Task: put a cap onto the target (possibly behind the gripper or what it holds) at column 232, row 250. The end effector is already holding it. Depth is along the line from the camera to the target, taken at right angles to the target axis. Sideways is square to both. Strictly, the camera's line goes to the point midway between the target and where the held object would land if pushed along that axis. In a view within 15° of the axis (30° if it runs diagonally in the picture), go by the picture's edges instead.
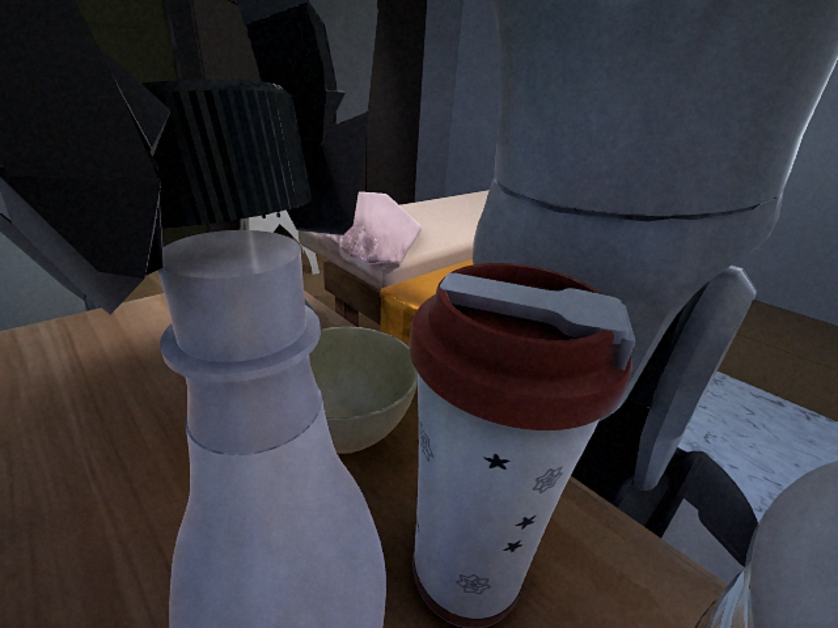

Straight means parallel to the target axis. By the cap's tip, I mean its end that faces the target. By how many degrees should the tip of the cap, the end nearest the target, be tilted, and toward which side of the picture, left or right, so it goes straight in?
6° to the left

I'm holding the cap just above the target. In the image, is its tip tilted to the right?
Yes

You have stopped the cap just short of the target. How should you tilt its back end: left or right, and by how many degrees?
Right, 6°

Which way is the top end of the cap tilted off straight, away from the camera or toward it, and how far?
Away from the camera, 10 degrees
